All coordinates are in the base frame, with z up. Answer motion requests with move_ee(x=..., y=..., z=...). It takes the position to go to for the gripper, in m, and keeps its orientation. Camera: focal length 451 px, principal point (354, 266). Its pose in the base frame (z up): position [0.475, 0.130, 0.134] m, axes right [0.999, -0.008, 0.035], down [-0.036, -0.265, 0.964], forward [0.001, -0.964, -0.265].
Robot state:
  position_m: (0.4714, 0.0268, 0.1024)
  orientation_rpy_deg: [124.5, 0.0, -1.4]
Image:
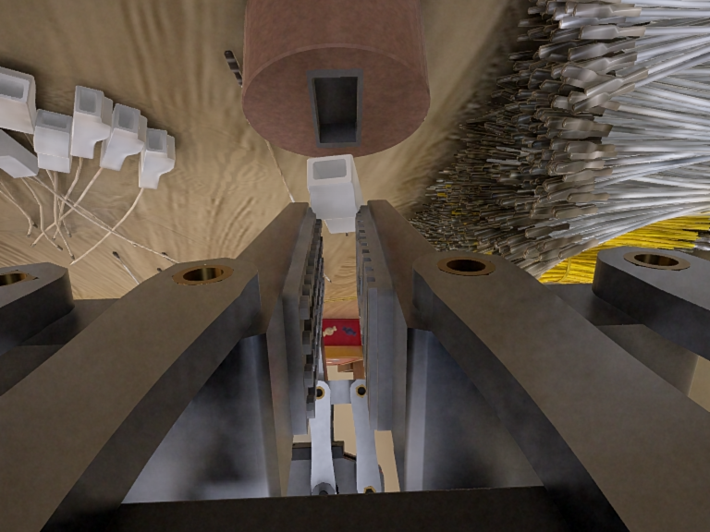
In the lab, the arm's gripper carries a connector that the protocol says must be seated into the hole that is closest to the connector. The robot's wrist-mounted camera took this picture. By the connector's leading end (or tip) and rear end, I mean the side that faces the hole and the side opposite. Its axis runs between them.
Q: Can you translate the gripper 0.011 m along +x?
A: move_ee(x=0.4824, y=0.0268, z=0.1024)
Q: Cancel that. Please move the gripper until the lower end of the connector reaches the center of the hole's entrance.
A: move_ee(x=0.4713, y=0.0273, z=0.0829)
